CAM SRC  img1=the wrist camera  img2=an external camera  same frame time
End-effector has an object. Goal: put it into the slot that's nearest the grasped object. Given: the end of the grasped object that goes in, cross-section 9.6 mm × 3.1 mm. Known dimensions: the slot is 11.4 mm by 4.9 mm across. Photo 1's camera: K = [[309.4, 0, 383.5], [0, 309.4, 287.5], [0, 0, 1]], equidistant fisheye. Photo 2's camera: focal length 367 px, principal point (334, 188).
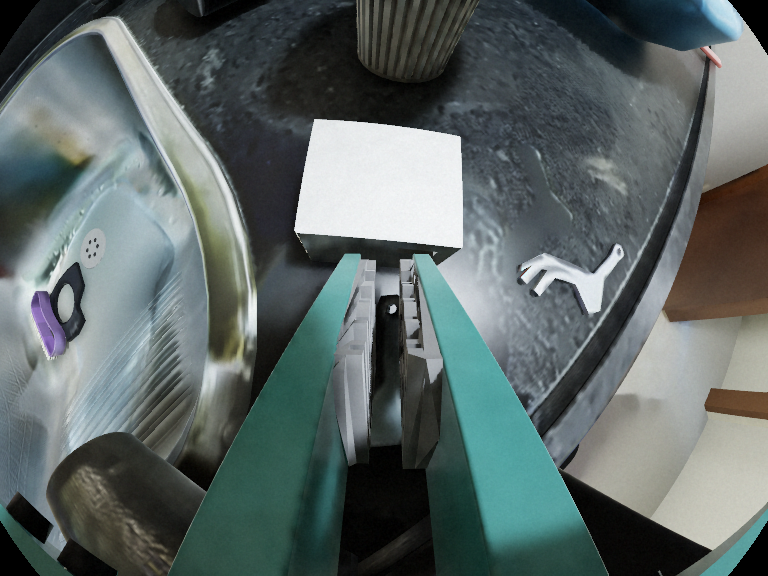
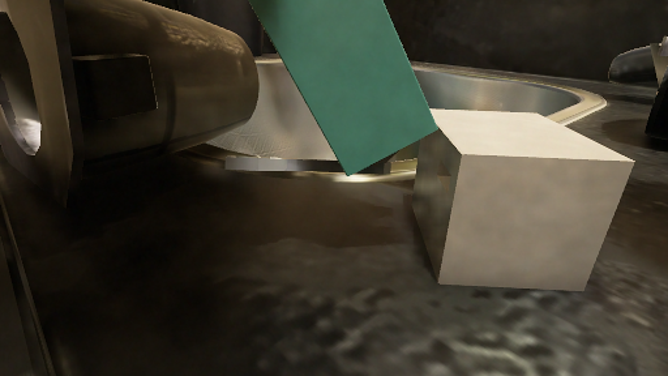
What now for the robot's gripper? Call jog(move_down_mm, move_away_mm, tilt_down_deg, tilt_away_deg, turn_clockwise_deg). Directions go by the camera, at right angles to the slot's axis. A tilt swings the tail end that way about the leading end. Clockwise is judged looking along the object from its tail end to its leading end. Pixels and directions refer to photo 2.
jog(1.2, -5.7, 0, 0, 19)
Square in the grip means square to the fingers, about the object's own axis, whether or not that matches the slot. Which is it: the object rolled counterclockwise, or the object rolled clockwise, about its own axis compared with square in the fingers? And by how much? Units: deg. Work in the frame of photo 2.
Counterclockwise, 13 deg
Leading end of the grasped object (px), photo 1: (393, 294)
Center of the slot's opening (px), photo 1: (416, 252)
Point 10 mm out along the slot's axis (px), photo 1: (414, 286)
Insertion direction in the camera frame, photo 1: [0.07, -0.99, 0.13]
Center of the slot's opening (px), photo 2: (443, 175)
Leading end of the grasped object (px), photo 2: (390, 168)
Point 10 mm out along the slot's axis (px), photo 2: (403, 173)
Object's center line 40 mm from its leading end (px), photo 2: (241, 162)
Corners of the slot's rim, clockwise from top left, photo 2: (440, 158), (451, 174), (447, 193), (437, 175)
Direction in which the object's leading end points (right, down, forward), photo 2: [1.00, 0.04, -0.02]
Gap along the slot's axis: 12.7 mm
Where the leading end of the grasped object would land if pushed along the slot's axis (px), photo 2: (438, 170)
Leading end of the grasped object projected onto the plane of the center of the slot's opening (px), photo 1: (396, 251)
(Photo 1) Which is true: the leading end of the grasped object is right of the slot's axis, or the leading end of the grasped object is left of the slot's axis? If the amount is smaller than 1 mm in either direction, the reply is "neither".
Left
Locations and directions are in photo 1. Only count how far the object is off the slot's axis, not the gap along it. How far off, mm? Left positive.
5.8 mm
